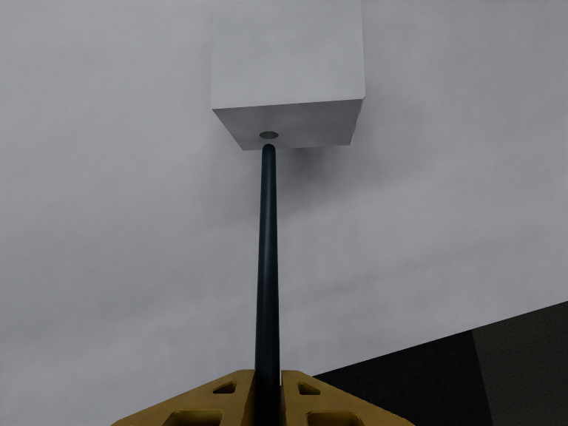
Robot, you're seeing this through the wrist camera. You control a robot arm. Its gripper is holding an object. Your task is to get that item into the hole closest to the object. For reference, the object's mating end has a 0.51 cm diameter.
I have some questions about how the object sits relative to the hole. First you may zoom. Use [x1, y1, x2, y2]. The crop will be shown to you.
[210, 100, 330, 220]
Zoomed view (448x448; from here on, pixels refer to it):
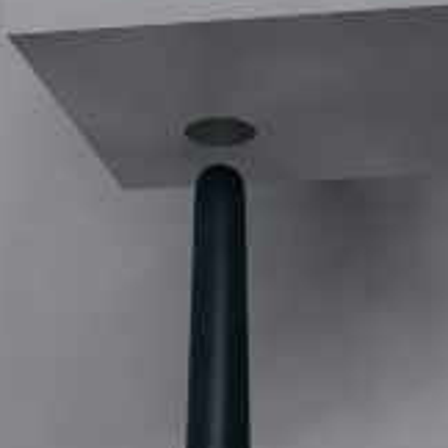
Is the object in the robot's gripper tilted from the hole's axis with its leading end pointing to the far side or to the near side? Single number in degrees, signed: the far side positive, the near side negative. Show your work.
If it were straight, the object would be seen about 69° from end-on
It's seen about 67° from end-on
Its rear end leans 69 - 67 = 2° to the near side, so its leading end points to the far side
=> 2
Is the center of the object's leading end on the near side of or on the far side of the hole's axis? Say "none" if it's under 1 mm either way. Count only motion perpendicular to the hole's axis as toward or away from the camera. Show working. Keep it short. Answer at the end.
Leading end at [220, 167], hole at [220, 132]
Gap along the axis ≈ 2.2 mm
Pushed straight in, it lands at [220, 143]
Its miss has a component of 11.1 px to the far side
Scale that way ≈ 4.51 px/mm
Offset = 11.1 / 4.51 = 2.5 mm
=> far side
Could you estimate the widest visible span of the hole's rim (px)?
72
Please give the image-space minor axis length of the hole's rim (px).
29
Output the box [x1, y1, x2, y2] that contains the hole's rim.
[184, 117, 256, 146]
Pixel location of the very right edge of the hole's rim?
[256, 133]
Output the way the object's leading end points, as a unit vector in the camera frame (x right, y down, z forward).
[0.00, -0.98, 0.18]
